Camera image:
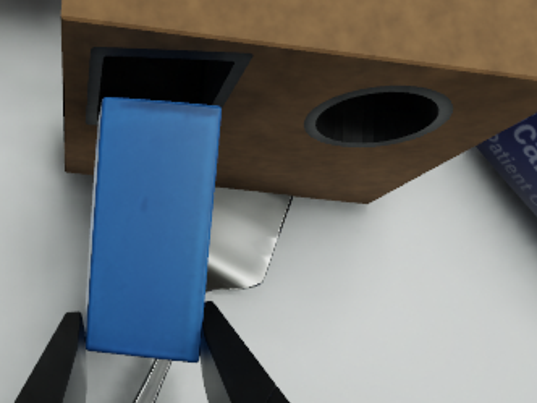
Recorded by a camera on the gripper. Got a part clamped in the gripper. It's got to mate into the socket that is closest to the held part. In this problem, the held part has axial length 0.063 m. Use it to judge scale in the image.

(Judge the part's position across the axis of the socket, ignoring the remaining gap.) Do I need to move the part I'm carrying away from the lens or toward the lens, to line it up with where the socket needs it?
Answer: I need to move it toward the lens.

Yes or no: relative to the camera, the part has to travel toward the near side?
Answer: Yes

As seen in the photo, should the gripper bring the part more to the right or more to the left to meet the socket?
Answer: It should bring it more to the right.

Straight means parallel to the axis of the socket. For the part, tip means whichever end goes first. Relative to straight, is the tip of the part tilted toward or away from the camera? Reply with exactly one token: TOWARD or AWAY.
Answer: TOWARD

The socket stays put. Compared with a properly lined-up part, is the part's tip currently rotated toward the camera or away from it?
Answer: The tip is rotated 11° toward the camera.

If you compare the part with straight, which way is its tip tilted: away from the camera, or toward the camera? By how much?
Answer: Toward the camera, 11 degrees
